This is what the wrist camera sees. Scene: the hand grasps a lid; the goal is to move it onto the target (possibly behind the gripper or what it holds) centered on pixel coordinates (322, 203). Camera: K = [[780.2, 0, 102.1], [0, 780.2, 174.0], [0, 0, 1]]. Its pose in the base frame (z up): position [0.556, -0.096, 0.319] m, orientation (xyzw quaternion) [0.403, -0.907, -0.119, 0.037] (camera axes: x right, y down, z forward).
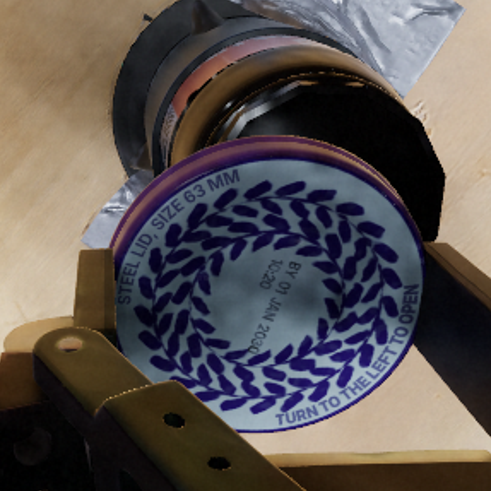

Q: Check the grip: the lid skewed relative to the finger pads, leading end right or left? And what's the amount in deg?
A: 0°

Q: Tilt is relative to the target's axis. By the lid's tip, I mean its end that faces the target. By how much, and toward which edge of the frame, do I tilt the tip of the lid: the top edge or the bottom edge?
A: 7° toward the bottom edge

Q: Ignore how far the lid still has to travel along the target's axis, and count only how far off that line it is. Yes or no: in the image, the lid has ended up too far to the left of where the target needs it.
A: Yes

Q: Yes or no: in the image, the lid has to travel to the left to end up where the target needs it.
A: No

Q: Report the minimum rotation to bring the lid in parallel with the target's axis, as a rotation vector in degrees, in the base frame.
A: [3, 7, 0]

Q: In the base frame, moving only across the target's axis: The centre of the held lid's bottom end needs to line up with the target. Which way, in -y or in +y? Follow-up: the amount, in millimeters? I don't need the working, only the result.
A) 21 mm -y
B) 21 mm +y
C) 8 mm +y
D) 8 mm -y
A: A

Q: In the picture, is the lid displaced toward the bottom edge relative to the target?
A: Yes

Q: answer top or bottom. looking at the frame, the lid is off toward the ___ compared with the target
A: bottom

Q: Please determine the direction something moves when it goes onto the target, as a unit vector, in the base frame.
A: [0.00, 0.00, -1.00]

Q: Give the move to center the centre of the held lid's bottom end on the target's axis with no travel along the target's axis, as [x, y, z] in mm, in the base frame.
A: [-6.1, -21.0, 0.0]
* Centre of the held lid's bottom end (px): (260, 284)
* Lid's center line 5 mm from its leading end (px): (264, 296)
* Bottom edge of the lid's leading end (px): (249, 414)
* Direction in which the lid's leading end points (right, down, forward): [-0.01, -0.36, 0.93]
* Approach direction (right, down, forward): [0.03, -0.25, 0.97]
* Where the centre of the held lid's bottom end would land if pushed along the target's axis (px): (240, 239)
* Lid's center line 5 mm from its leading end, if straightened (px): (264, 293)
